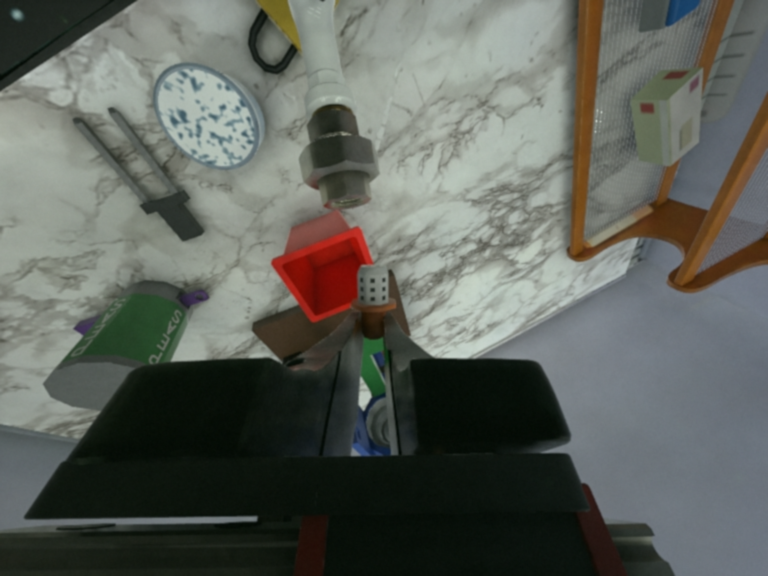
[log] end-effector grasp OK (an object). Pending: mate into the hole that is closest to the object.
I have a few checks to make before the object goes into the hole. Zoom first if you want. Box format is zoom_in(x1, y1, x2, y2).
zoom_in(260, 150, 470, 360)
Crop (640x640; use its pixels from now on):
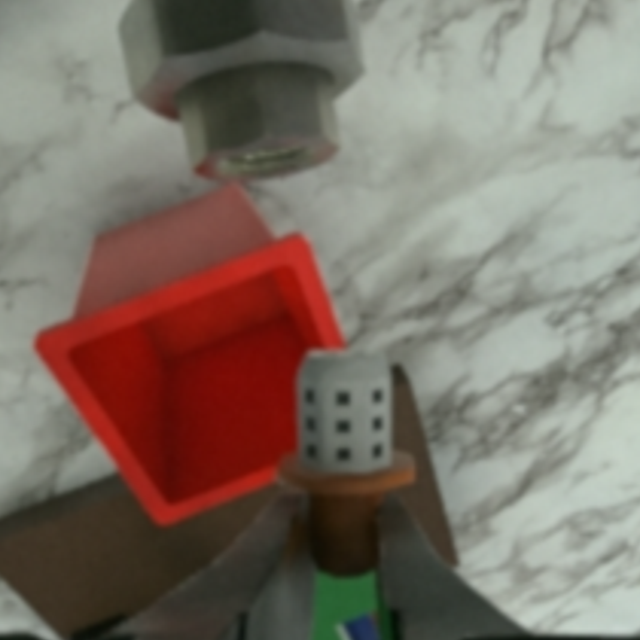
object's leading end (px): (344, 353)
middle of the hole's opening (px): (268, 164)
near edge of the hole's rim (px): (264, 151)
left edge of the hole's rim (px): (216, 173)
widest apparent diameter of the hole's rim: 104 px
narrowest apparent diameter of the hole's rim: 26 px
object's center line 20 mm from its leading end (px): (345, 458)
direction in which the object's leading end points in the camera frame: [0.00, -0.98, -0.20]
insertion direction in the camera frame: [-0.18, -0.98, -0.11]
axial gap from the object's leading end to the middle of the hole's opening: 36.4 mm
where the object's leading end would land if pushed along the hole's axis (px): (307, 152)
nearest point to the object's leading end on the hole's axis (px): (306, 360)

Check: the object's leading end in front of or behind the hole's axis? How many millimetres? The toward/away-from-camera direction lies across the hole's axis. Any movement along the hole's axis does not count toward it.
Can't tell exactly from this view: probably between 7.0 mm in front and 2.0 mm behind. A closer look or another angle would help.

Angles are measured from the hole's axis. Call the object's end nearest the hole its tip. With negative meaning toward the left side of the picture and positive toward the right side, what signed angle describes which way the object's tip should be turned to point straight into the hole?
-10°

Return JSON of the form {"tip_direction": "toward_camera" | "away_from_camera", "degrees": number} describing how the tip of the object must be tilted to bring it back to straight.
{"tip_direction": "away_from_camera", "degrees": 5}

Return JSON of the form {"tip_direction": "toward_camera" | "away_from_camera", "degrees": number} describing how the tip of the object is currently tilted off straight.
{"tip_direction": "toward_camera", "degrees": 5}
